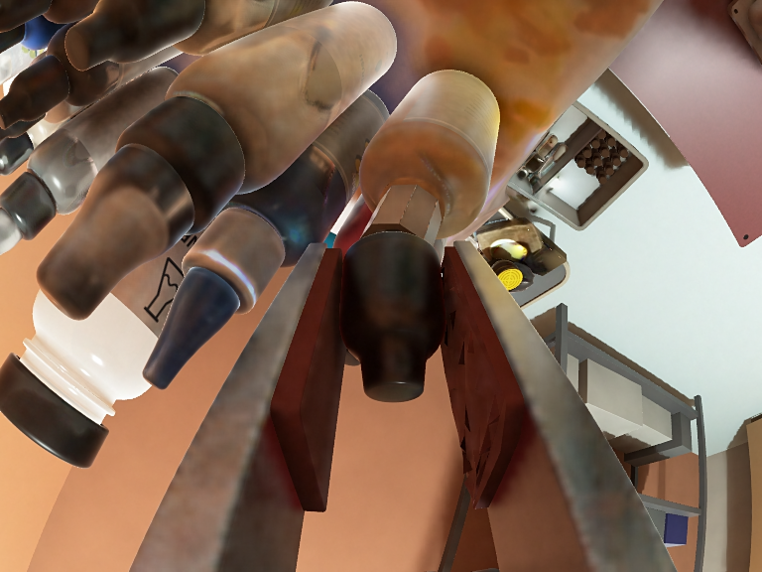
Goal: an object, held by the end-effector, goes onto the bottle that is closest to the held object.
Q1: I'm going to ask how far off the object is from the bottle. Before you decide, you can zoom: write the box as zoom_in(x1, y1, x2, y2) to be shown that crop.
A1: zoom_in(230, 200, 480, 450)
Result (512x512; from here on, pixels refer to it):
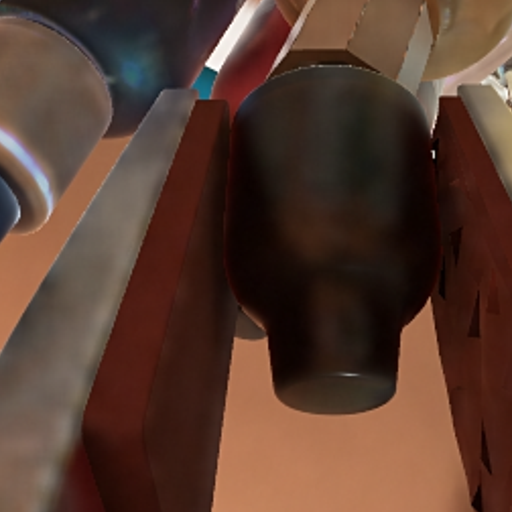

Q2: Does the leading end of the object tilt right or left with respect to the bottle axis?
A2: Left

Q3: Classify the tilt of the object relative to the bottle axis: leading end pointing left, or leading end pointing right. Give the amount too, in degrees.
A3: Left, 18°

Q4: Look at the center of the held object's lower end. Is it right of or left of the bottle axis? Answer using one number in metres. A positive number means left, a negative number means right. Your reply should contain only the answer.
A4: -0.001

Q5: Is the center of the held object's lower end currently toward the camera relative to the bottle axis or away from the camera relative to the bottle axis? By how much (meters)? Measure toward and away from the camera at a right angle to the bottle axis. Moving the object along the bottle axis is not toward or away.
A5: 0.000 m

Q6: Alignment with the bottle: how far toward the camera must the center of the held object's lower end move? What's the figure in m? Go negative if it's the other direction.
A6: 0.000

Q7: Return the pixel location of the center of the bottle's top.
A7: [334, 103]

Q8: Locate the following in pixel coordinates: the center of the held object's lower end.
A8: [330, 133]

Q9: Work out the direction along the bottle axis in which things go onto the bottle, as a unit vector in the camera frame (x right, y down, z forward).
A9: [0.31, -0.73, 0.61]

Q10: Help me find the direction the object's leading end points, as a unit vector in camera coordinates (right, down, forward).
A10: [0.01, -0.79, 0.61]

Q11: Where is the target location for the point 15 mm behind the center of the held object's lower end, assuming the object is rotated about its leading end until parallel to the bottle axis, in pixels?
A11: [279, 254]

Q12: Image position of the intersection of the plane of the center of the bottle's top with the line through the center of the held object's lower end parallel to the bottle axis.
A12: [340, 108]
